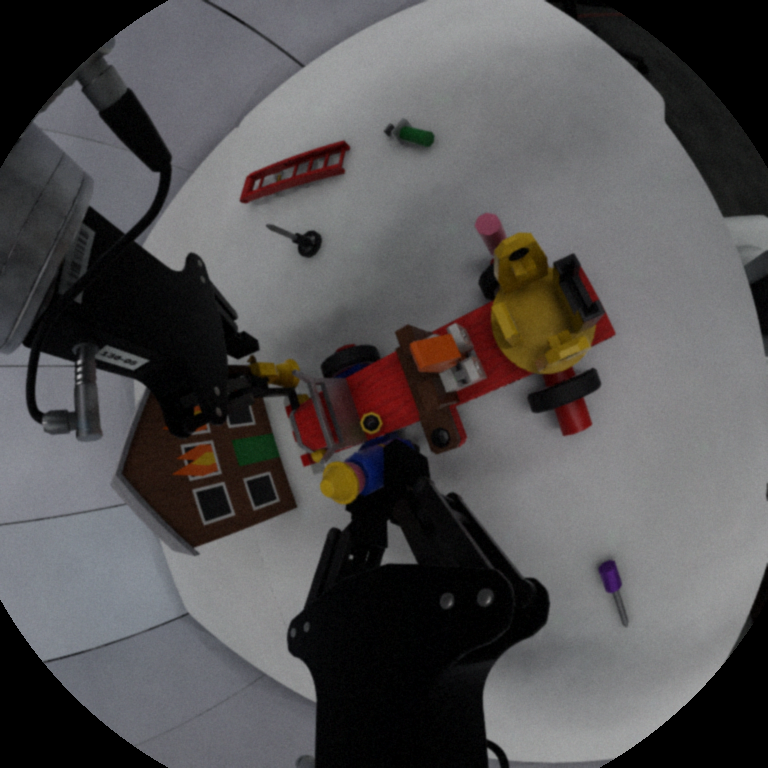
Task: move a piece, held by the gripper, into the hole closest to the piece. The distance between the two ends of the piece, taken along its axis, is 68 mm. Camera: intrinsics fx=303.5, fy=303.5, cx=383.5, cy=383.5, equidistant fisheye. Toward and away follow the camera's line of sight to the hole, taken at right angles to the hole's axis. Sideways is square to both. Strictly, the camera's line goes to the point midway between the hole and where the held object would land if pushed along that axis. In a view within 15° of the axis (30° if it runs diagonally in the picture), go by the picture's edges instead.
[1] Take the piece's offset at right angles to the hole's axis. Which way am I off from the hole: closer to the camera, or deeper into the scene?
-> Deeper into the scene.
